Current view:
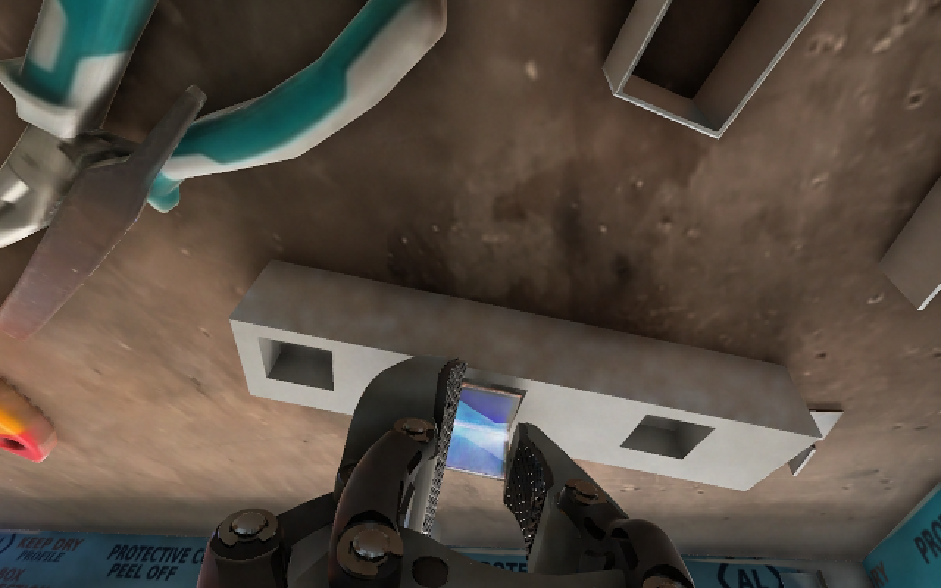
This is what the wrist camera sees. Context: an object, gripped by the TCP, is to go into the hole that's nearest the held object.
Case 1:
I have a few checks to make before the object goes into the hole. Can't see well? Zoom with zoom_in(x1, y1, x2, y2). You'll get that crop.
zoom_in(420, 360, 570, 510)
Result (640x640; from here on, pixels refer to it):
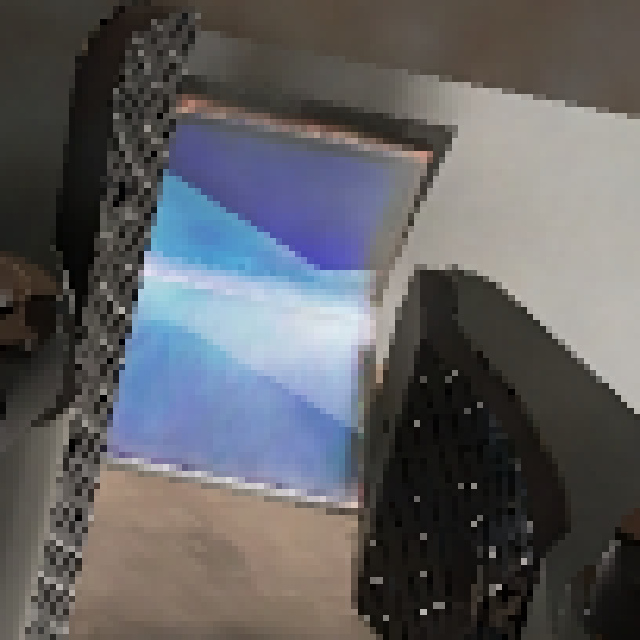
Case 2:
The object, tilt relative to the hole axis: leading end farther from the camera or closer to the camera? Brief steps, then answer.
Leading end at (268, 207)
10 mm back along its center line: (261, 303)
If it were straight, that would be at (257, 322)
The difference has a component of 16.4 px closer to the camera
At about 7.17 px/mm, that's 16.4 / 7.17 = 2.3 mm
Its back end leans asin(2.3 / 10) = 13° that way, so its leading end points farther from the camera
=> farther
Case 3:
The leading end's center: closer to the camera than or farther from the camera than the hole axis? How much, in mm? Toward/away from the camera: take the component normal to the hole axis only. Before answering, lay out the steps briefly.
Leading end at (268, 207), hole at (274, 179)
Gap along the axis ≈ 2.6 mm
Pushed straight in, it lands at (271, 179)
Its miss has a component of 0.0 px closer to the camera
Scale that way ≈ 7.29 px/mm
Offset = 0.0 / 7.29 = 0.0 mm
=> 0.0 mm
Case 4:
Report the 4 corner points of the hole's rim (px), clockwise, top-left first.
(150, 67), (457, 129), (386, 281), (108, 226)
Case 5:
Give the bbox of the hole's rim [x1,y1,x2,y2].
[108, 67, 457, 281]
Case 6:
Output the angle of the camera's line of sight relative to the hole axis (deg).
56 degrees
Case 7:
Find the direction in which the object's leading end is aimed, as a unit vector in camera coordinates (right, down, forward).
[0.08, -0.48, 0.87]
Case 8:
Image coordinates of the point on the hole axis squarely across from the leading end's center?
(272, 207)
